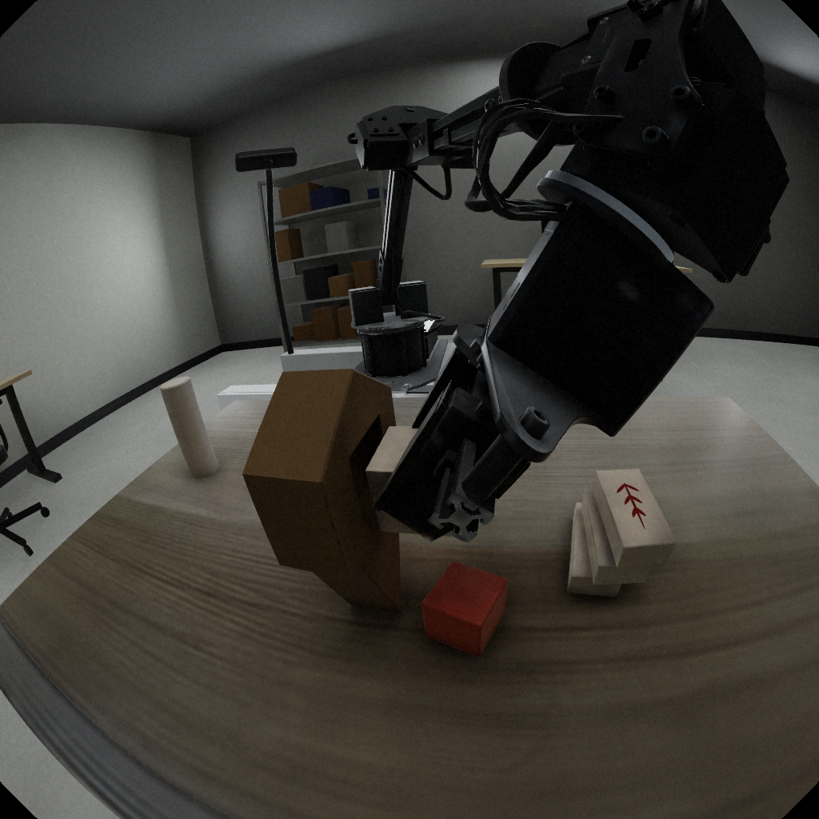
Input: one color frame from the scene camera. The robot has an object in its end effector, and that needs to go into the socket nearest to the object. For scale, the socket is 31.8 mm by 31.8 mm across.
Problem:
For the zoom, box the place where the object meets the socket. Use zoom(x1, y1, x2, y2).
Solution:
zoom(240, 390, 440, 590)
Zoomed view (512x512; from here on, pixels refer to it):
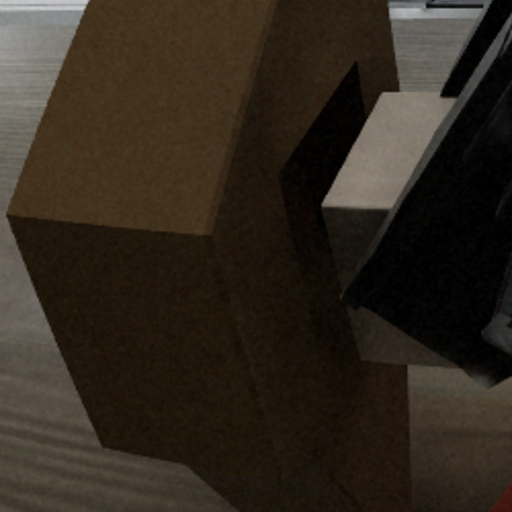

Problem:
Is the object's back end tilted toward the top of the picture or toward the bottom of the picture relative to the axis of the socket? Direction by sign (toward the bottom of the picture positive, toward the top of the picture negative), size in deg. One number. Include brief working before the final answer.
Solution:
Leading end at (370, 224)
10 mm back along its center line: (436, 227)
If it were straight, that would be at (436, 228)
The difference has a component of 0.6 px toward the top of the picture
At about 6.95 px/mm, that's 0.6 / 6.95 = 0.1 mm
Its back end leans asin(0.1 / 10) = 1° that way, so its leading end points toward the bottom of the picture
So: -1

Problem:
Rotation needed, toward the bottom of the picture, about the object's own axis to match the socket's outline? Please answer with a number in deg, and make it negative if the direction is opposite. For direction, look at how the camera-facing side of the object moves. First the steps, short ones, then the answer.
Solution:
Across its leading end, its midline runs from (352, 143) to (386, 296)
Matched to the socket, that would run from (354, 140) to (385, 299)
So it's rolled about 3° toward the bottom of the picture
So: -3

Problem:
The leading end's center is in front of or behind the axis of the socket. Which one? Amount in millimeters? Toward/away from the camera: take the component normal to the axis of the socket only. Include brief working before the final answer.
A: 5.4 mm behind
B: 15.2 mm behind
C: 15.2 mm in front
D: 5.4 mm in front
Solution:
Leading end at (370, 224), socket at (339, 209)
Gap along the axis ≈ 3.0 mm
Pushed straight in, it lands at (351, 223)
Its miss has a component of 12.8 px away from the viewer
Scale that way ≈ 2.35 px/mm
Offset = 12.8 / 2.35 = 5.4 mm
So: A

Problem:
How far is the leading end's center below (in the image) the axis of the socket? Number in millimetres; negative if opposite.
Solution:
2.0

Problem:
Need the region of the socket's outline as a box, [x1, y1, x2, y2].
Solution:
[277, 59, 384, 366]

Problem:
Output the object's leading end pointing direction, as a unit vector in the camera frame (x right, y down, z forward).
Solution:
[-0.96, 0.01, 0.27]
